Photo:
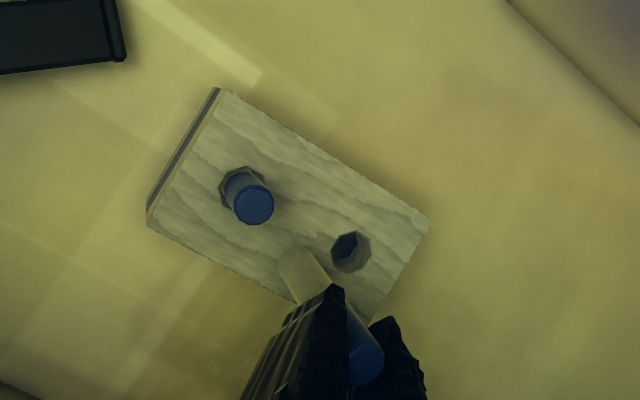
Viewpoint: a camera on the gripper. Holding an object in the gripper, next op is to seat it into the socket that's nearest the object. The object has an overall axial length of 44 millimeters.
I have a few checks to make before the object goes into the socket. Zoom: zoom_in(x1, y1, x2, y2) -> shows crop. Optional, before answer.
zoom_in(160, 150, 410, 400)
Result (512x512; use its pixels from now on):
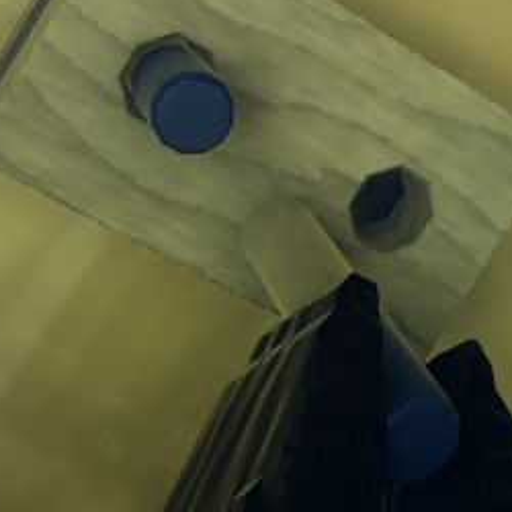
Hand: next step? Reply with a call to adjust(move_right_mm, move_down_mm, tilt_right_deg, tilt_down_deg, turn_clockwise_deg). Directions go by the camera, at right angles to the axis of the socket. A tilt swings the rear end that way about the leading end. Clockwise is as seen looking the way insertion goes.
adjust(15.3, -0.3, -2, -7, 0)
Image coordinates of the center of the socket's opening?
[392, 211]
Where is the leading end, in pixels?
[276, 231]
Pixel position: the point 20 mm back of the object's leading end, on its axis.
[329, 311]
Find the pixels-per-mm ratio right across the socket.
7.8
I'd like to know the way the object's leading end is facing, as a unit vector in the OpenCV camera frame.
[-0.31, -0.31, 0.90]
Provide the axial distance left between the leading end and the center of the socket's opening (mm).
3
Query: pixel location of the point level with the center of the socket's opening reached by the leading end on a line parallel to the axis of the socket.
[271, 224]
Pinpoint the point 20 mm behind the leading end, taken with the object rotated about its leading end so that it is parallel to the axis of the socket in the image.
[321, 290]
